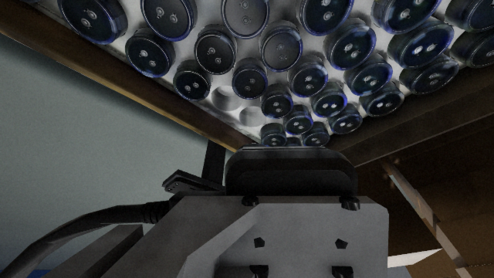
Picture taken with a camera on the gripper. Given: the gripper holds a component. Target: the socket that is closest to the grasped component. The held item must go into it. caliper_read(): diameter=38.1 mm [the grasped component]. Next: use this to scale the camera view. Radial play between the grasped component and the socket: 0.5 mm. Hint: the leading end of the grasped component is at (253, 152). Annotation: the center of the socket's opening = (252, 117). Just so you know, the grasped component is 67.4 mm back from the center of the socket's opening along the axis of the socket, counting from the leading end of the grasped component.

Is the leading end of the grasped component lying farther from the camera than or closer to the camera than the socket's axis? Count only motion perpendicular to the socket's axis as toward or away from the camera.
Closer
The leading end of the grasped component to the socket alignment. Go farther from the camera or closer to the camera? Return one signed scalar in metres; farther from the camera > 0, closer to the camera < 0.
+0.010
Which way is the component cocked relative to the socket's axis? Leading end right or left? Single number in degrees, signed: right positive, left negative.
+1
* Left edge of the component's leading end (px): (236, 152)
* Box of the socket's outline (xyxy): [239, 106, 266, 127]
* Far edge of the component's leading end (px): (254, 160)
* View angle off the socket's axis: 43°
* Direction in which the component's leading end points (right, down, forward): [0.01, -0.80, 0.60]
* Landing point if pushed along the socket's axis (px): (252, 112)
